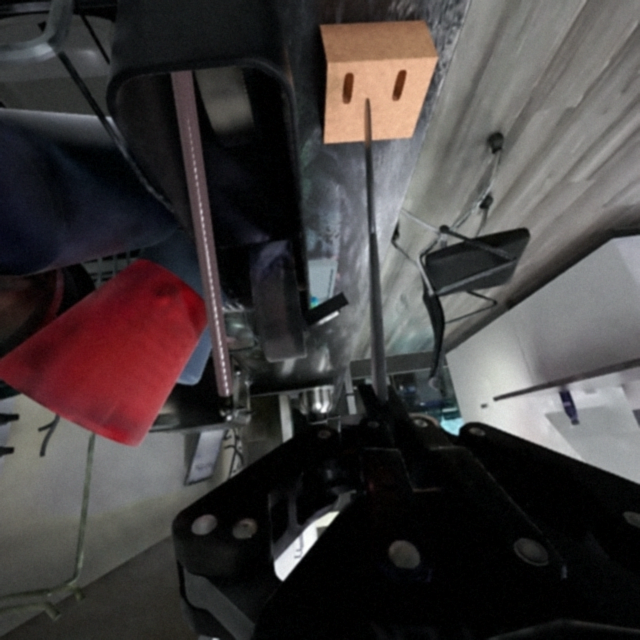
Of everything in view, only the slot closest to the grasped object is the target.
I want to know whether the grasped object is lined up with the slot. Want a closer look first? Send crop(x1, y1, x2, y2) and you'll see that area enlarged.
crop(300, 30, 490, 220)
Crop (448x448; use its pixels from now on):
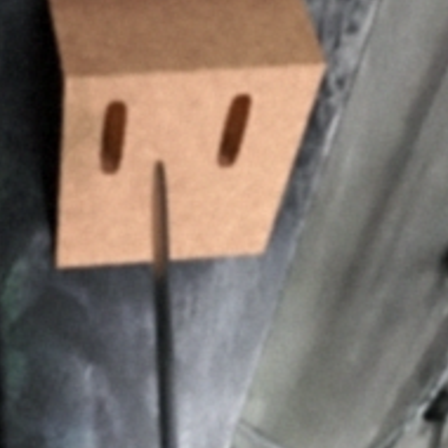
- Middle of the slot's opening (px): (112, 139)
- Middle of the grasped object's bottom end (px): (157, 170)
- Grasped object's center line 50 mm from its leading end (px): (163, 312)
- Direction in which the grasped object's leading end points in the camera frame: [0.01, -0.94, 0.34]
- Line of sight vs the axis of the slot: 37°
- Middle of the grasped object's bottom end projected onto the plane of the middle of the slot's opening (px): (141, 107)

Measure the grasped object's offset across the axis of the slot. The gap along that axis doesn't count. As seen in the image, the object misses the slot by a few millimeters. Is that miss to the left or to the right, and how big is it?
To the right, 10.0 mm

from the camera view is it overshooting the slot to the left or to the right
to the right

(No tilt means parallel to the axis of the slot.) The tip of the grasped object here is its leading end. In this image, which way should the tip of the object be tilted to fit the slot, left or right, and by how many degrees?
Left, 8 degrees

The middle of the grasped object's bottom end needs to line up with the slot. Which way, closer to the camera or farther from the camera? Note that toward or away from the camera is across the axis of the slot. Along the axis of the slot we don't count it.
Farther
